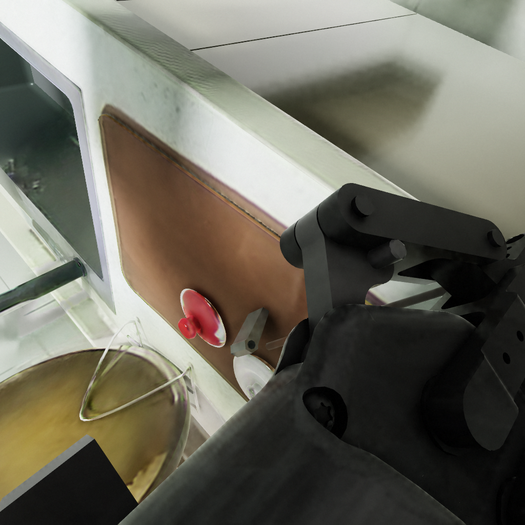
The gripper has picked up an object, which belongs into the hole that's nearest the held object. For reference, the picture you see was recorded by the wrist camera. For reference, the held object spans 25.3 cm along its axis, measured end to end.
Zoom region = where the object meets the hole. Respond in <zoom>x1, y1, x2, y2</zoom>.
<zoom>210, 310, 310, 410</zoom>
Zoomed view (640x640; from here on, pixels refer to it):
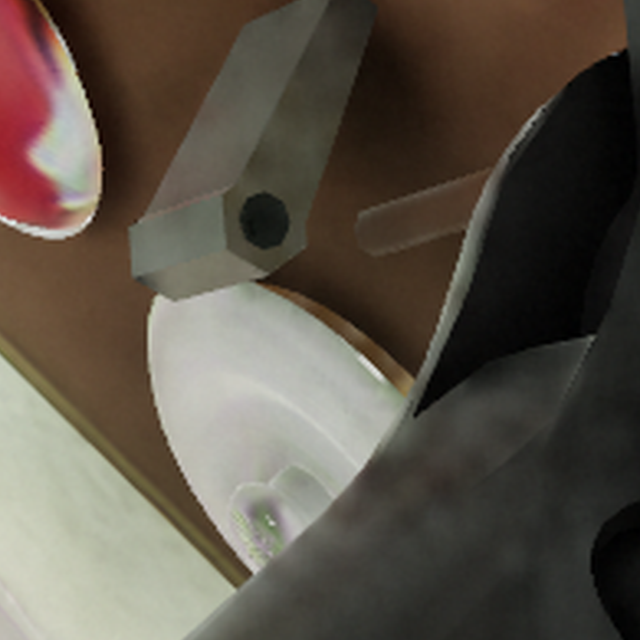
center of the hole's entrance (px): (264, 220)
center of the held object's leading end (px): (367, 234)
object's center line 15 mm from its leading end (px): (426, 215)
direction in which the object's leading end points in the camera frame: [-0.48, 0.34, 0.81]
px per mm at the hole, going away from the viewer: 6.5
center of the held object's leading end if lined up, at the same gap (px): (324, 201)
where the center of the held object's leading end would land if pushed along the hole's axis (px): (307, 251)

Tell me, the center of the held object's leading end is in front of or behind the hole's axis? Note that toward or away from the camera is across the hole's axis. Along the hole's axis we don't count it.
behind

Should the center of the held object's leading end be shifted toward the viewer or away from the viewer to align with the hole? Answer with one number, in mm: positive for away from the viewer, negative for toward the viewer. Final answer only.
-5

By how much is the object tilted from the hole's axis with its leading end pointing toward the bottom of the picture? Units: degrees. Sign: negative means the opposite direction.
0.7

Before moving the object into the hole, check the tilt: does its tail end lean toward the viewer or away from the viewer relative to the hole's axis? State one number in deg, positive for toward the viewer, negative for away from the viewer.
0.3

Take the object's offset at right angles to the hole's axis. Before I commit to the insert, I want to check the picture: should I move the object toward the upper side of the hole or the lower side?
Move it toward the upper side in the picture.

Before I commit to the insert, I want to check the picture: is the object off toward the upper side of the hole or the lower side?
It's off toward the lower side in the picture.
